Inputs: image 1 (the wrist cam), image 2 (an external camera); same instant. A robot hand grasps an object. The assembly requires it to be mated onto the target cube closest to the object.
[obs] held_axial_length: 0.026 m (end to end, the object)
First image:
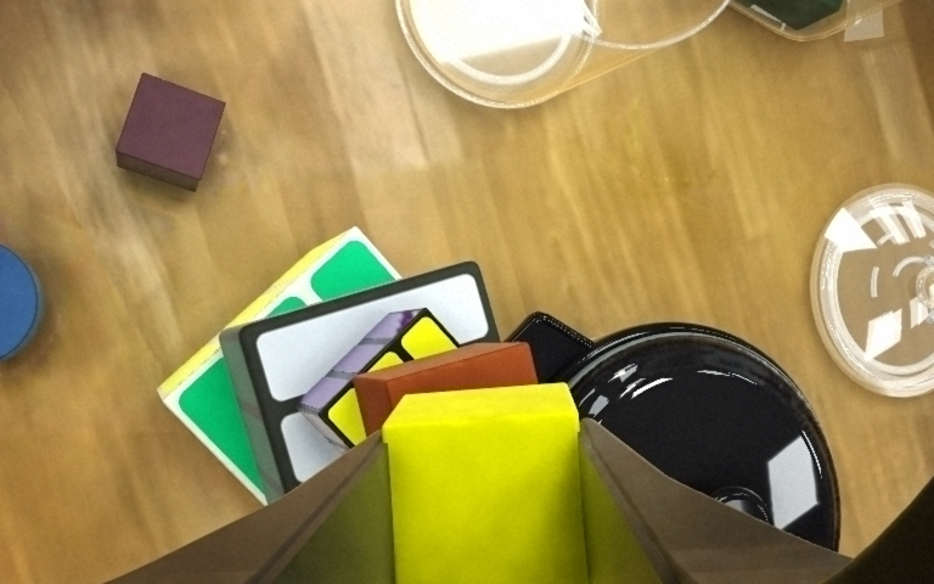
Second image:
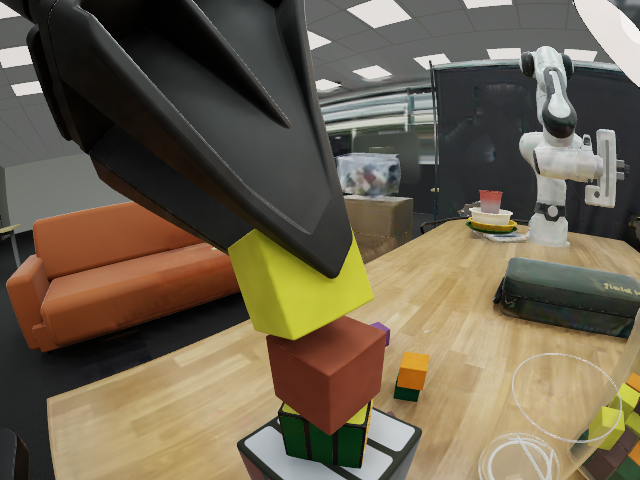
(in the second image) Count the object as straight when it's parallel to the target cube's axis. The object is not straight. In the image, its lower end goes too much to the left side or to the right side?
right

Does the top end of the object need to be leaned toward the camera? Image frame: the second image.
Yes

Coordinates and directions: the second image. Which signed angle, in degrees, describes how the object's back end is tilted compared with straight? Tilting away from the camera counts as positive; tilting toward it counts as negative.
+16°

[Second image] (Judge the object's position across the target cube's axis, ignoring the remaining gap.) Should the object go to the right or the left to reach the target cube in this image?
The right

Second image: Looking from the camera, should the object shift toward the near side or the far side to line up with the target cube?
Far side

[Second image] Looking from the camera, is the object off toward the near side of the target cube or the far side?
Near side
